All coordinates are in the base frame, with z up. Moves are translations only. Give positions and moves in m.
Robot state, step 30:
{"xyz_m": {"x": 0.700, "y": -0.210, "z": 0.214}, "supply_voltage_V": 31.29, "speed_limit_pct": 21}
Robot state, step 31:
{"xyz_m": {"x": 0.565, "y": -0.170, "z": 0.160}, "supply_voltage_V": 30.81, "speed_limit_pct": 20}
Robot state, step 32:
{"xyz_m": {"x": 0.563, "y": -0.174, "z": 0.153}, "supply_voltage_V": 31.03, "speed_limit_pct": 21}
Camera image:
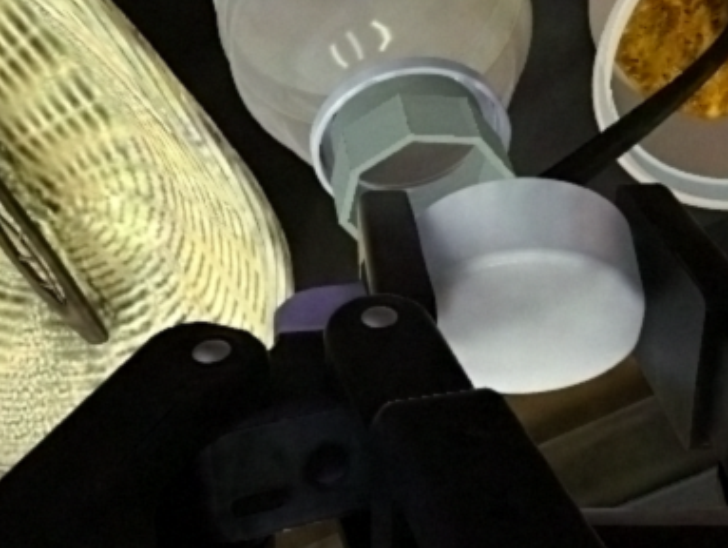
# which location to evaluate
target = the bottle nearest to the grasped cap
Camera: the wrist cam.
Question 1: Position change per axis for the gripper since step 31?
{"x": -0.002, "y": -0.004, "z": -0.007}
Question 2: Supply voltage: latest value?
31.03 V
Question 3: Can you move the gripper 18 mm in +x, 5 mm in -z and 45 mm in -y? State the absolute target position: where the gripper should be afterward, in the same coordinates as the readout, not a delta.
{"x": 0.581, "y": -0.219, "z": 0.148}
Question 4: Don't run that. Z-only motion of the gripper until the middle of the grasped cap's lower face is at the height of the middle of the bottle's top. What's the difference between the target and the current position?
{"x": 0.000, "y": 0.000, "z": -0.015}
